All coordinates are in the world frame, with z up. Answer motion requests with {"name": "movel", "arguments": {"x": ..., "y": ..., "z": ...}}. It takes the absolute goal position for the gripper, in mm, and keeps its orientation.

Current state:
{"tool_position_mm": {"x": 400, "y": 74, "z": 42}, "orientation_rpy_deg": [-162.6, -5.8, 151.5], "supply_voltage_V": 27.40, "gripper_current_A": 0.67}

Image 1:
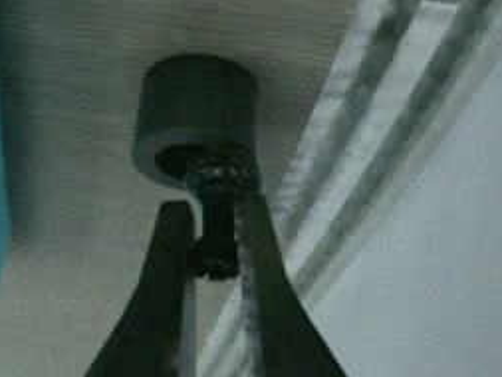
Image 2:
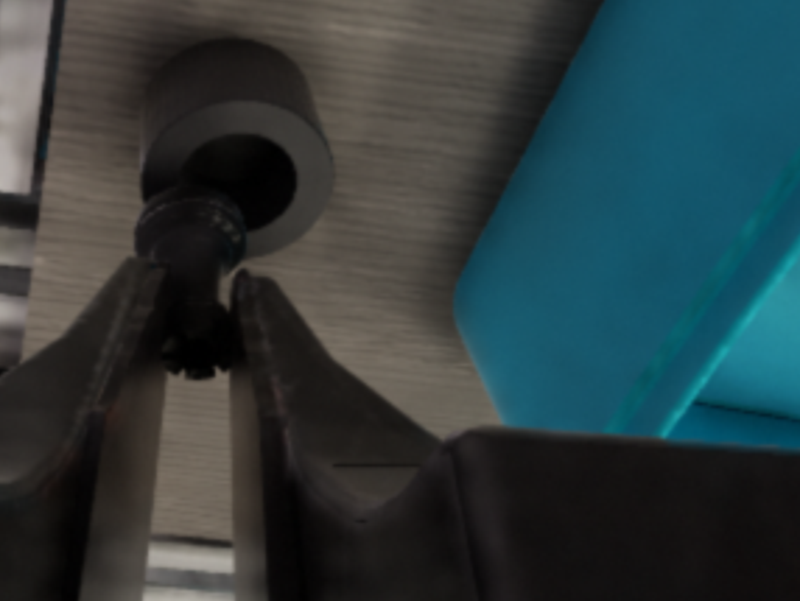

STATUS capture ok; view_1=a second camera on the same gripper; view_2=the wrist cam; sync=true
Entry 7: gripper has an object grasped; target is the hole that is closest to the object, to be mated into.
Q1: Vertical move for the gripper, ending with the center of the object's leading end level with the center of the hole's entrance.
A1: {"name": "movel", "arguments": {"x": 400, "y": 74, "z": 38}}
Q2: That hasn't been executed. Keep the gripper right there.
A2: {"name": "movel", "arguments": {"x": 400, "y": 74, "z": 42}}
